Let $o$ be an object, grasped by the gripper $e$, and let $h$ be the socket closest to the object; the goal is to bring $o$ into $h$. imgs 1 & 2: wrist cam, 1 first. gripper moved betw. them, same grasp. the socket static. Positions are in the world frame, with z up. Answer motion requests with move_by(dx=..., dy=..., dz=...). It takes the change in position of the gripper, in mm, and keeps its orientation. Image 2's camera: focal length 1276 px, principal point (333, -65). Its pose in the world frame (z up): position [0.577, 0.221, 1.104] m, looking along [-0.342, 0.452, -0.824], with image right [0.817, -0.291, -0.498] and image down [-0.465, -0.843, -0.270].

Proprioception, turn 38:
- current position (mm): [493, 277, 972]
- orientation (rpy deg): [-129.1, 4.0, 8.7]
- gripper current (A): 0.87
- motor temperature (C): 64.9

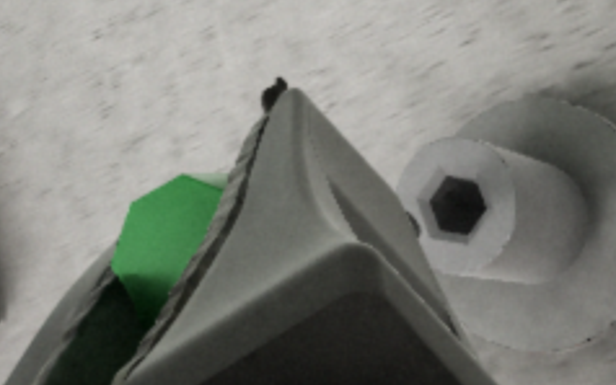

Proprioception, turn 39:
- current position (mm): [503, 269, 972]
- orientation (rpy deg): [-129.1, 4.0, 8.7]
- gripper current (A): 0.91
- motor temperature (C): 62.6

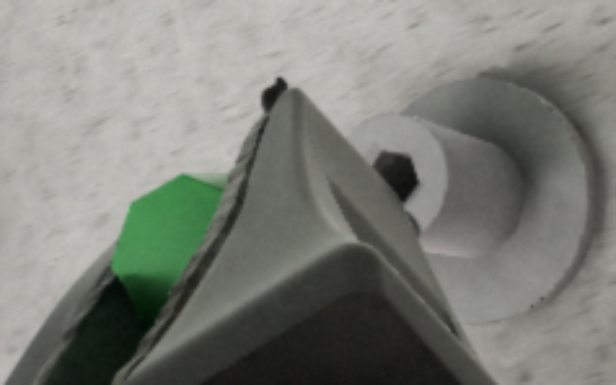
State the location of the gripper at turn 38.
[493, 277, 972]
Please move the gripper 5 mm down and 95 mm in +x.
move_by(dx=95, dy=0, dz=-5)
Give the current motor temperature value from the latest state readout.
62.6 C
